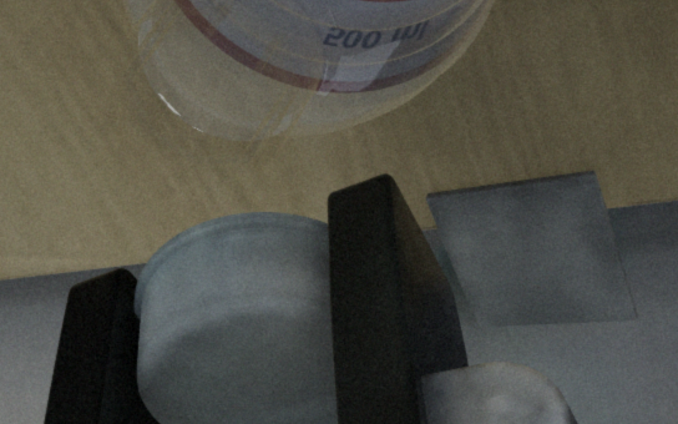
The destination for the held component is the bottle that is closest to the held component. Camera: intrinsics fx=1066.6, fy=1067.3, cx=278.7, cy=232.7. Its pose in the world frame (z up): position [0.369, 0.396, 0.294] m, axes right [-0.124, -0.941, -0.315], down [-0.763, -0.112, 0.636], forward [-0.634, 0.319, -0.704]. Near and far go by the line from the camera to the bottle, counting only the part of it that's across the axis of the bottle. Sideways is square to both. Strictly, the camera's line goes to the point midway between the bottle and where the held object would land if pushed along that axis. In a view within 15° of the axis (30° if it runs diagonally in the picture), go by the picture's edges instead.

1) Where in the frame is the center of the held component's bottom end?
[263, 305]
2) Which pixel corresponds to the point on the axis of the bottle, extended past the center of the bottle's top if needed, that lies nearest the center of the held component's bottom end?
[111, 233]
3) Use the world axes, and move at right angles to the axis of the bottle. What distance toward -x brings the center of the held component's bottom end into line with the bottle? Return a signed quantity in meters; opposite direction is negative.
-0.0082
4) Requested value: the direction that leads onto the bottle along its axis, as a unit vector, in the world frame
[0.00, 0.00, -1.00]
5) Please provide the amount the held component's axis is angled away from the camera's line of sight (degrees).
47
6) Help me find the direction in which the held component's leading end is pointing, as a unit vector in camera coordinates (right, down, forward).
[-0.01, -0.69, 0.72]
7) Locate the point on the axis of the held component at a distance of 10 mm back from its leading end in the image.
[263, 374]
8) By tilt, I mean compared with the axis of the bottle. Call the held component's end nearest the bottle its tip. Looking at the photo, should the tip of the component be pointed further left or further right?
It should be pointed further right.
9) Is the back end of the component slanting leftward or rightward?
It slants rightward.
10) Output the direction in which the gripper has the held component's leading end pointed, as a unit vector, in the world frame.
[0.07, 0.32, -0.95]
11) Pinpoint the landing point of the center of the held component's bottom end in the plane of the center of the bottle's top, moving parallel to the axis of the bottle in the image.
[331, 162]
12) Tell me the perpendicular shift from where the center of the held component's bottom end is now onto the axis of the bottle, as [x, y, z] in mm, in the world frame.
[8.2, 17.4, 0.0]
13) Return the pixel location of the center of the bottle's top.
[199, 100]
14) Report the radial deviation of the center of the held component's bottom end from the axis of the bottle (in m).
0.0193
